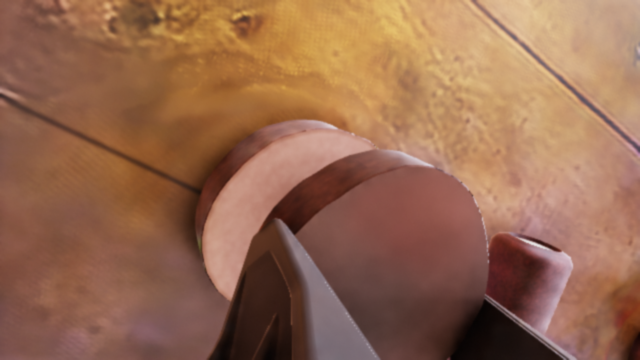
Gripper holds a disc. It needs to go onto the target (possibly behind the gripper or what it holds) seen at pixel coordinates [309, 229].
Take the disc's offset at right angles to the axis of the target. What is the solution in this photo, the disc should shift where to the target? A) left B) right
A
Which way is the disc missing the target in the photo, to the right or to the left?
It's missing it to the right.
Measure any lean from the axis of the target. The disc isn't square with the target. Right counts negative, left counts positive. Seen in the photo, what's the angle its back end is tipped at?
2°
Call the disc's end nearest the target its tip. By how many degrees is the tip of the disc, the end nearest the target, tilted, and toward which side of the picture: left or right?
2° to the right
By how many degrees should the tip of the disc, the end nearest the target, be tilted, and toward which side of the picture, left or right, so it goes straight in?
2° to the left
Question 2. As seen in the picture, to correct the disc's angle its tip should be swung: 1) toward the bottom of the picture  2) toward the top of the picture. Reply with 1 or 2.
1
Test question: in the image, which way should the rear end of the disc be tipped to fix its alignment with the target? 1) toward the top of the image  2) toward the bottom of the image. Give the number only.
1
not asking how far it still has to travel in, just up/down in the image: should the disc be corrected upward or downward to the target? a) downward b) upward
b
